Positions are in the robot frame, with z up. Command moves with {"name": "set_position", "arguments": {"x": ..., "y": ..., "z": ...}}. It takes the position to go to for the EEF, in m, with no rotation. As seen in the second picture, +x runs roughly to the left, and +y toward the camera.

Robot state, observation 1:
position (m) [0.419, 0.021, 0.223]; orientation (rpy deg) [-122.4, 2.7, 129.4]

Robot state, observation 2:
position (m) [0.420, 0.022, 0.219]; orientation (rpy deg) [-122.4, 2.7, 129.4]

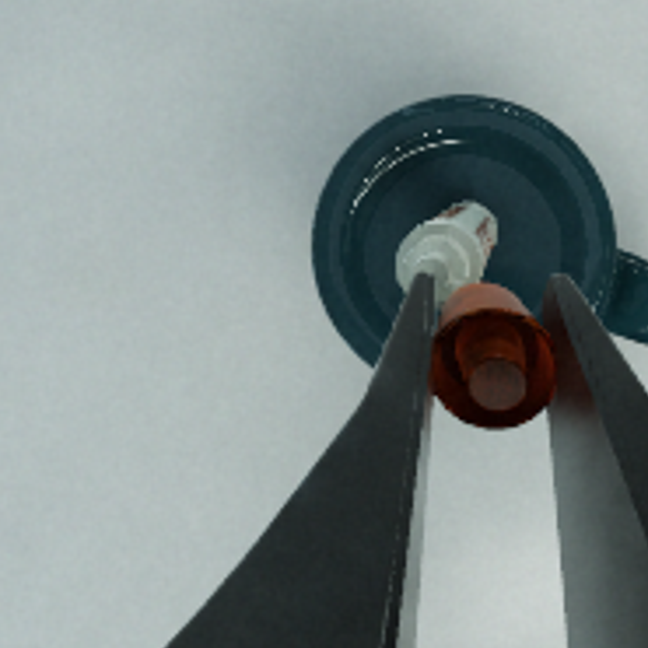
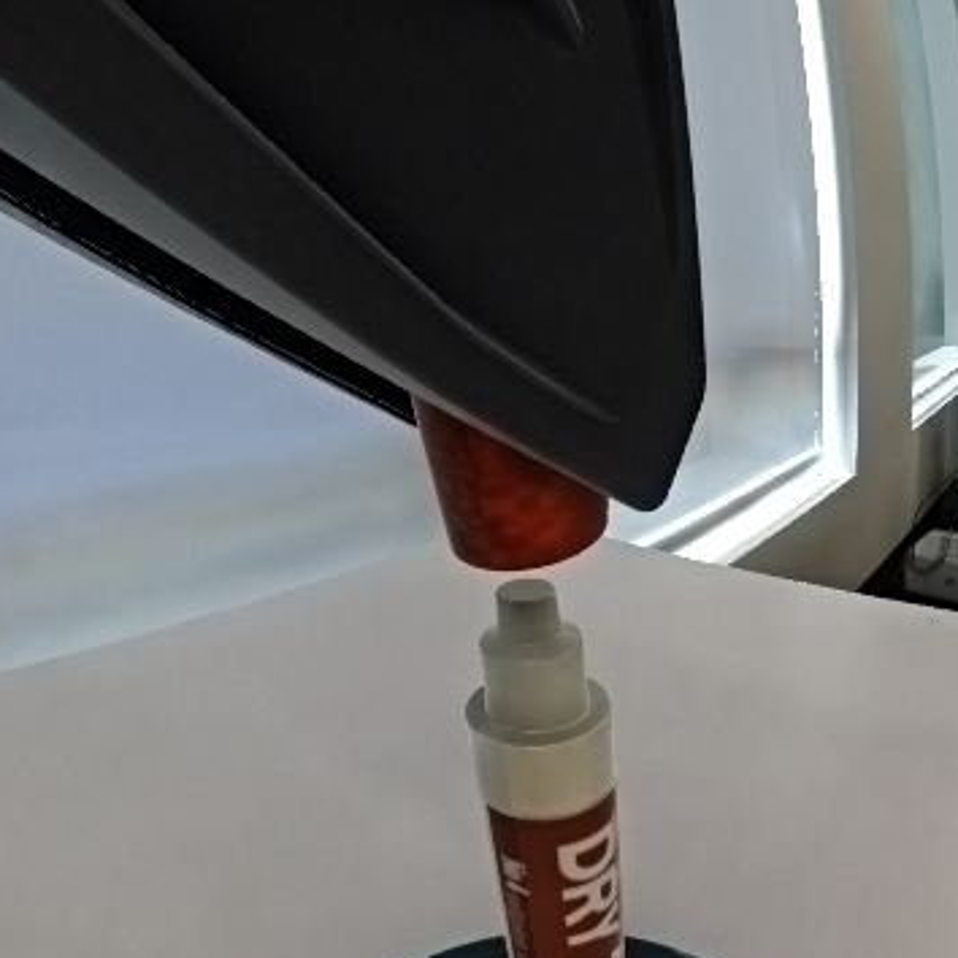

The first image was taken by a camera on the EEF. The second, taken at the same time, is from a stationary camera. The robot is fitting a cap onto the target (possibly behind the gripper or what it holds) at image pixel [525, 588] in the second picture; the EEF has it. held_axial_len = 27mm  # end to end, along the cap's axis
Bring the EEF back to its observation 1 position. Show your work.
Now at [0.420, 0.022, 0.219]
Move by [-0.001, -0.001, 0.004]
x: 0.420 - 0.001 = 0.419
y: 0.022 - 0.001 = 0.021
z: 0.219 + 0.004 = 0.223
Final answer: {"name": "set_position", "arguments": {"x": 0.419, "y": 0.021, "z": 0.223}}
